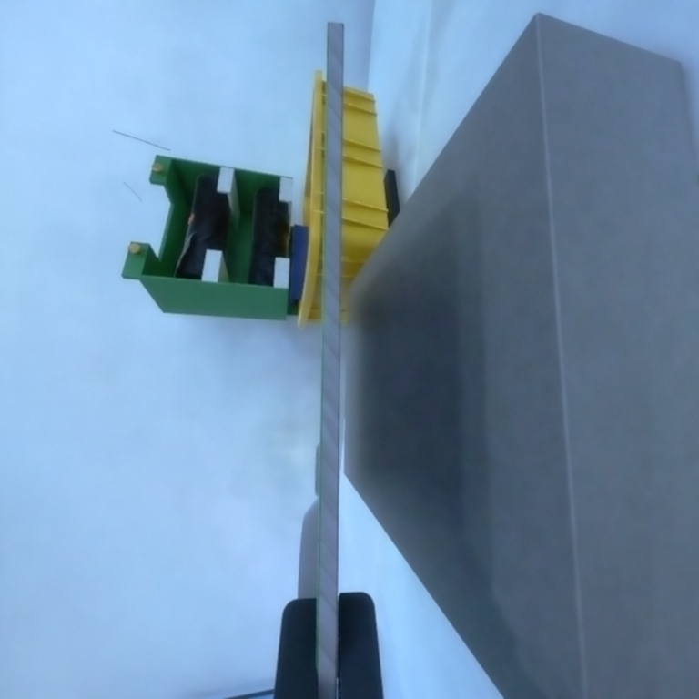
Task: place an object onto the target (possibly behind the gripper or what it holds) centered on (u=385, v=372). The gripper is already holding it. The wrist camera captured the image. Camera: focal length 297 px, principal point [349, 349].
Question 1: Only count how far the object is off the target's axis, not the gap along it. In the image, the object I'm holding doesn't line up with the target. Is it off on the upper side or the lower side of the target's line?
lower

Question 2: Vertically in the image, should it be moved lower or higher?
Higher

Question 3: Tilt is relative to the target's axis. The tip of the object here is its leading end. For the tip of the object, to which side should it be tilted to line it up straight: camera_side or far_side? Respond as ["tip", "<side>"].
["tip", "far_side"]

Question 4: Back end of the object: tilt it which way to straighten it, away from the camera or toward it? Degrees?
Toward the camera, 8.7°

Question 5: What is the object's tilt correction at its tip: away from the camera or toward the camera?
The tip needs 8.7° away from the camera.

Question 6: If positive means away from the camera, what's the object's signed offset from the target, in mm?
-9.9 mm

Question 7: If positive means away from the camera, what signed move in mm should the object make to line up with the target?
+9.9 mm

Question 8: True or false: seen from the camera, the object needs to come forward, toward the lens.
False
